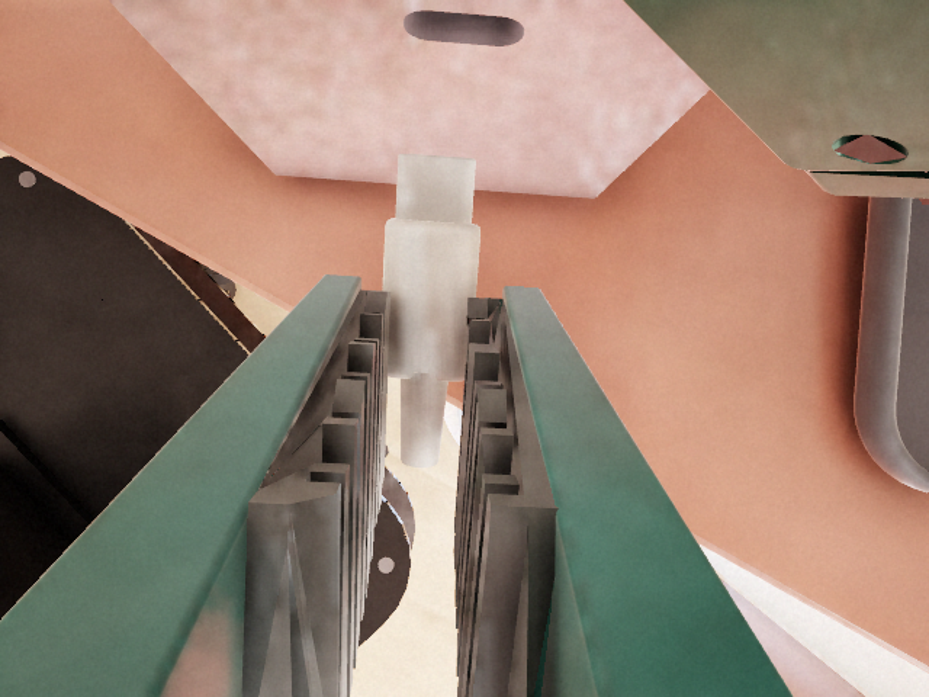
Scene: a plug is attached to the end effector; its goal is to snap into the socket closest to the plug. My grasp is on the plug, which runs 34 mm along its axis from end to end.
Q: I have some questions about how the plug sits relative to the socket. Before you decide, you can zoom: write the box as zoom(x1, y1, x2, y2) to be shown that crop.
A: zoom(110, 0, 680, 570)
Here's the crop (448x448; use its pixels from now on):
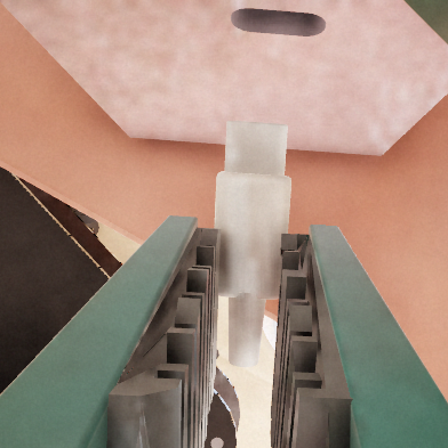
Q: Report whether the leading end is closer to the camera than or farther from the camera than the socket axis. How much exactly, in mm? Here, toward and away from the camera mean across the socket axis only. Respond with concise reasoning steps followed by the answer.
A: Leading end at [257, 122], socket at [278, 22]
Gap along the axis ≈ 10.8 mm
Pushed straight in, it lands at [262, 42]
Its miss has a component of 21.1 px farther from the camera
Scale that way ≈ 3.36 px/mm
Offset = 21.1 / 3.36 = 6.3 mm
Answer: Farther, 6.3 mm
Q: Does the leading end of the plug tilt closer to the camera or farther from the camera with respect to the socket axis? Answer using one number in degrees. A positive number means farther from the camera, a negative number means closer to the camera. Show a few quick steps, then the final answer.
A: If it were straight, the plug would be seen about 75° from end-on
It's seen about 87° from end-on
Its tail end leans 87 - 75 = 12° farther from the camera, so its leading end points closer to the camera
Answer: -12
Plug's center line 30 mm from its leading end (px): [245, 334]
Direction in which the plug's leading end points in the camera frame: [0.07, -0.98, -0.21]
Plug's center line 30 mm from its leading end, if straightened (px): [242, 344]
